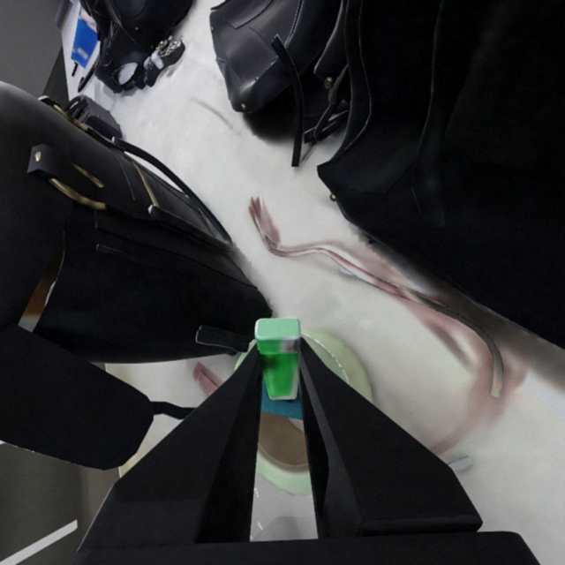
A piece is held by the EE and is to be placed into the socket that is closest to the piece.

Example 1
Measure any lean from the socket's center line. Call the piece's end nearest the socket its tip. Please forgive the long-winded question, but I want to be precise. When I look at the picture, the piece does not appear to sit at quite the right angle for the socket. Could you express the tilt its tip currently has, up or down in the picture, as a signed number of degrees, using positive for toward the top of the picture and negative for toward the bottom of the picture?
-16°
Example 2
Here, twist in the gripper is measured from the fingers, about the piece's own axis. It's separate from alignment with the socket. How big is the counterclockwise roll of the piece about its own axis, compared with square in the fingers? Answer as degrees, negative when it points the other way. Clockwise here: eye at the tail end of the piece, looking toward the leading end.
-1
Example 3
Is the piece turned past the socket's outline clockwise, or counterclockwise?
counterclockwise
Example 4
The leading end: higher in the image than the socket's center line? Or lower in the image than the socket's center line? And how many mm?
Higher, 0.3 mm
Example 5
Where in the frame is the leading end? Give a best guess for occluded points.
[282, 391]
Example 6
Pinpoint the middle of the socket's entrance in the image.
[282, 391]
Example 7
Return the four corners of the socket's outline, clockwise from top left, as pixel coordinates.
[269, 380], [297, 385], [295, 404], [266, 398]
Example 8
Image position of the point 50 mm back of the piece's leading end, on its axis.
[280, 362]
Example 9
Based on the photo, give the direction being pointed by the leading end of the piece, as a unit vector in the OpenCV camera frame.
[0.03, 0.69, 0.72]
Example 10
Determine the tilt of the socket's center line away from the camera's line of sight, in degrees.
0 degrees
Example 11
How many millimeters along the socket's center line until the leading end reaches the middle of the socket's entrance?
Hard to tell from nearly end-on: about 0 to 18 mm. A look from the side would help.
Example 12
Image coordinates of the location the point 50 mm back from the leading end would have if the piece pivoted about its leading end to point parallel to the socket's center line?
[282, 391]
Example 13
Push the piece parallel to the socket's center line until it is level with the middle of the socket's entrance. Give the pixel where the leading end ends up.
[282, 391]
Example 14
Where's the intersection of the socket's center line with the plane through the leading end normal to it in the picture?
[282, 391]
